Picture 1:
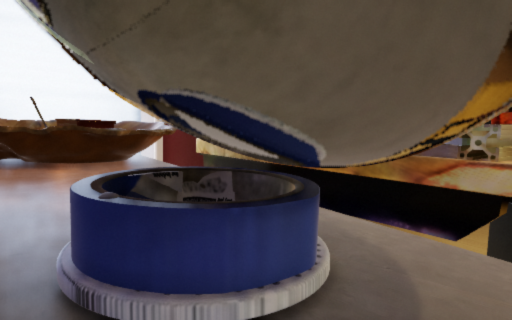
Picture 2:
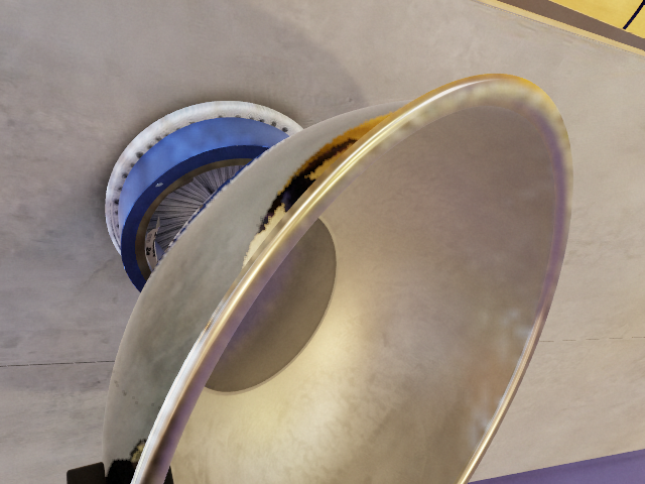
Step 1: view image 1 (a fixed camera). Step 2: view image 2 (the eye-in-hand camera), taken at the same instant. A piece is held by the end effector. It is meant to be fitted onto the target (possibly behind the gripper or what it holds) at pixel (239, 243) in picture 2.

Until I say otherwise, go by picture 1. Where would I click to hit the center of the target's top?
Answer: [203, 180]
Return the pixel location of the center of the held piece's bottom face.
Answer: [197, 104]
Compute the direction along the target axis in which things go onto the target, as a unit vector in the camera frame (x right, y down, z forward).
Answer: [-0.03, 0.99, 0.10]
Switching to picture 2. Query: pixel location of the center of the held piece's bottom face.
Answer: [266, 301]
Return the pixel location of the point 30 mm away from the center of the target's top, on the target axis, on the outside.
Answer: [255, 290]
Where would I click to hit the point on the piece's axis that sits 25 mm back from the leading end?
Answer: [309, 330]
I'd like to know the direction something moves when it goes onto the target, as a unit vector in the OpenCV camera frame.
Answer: [-0.32, -0.60, 0.73]
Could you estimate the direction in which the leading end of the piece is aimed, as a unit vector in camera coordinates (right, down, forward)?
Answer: [-0.71, -0.35, 0.61]
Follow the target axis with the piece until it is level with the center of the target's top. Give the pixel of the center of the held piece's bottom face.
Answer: [249, 255]
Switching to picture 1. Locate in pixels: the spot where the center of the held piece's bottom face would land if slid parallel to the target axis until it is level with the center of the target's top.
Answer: [196, 184]
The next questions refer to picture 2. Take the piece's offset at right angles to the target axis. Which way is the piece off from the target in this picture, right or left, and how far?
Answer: Right, 2.7 mm
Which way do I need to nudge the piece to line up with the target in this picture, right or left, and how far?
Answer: Left, 2.7 mm
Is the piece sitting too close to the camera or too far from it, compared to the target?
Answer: Too far
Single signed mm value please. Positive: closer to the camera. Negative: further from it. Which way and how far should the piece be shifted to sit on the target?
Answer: 8.2
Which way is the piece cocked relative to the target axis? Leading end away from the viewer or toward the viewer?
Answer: Away
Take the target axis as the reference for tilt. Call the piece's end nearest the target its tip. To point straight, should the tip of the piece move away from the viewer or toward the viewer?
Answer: toward
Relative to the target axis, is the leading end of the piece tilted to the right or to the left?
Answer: Left
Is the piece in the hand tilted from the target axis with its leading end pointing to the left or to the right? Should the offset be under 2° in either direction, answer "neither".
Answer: Left
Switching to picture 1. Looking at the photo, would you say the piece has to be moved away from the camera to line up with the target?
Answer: Yes
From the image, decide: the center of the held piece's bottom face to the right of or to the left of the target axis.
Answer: Left
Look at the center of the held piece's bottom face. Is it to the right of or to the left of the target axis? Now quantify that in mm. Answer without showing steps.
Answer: Left, 2.6 mm
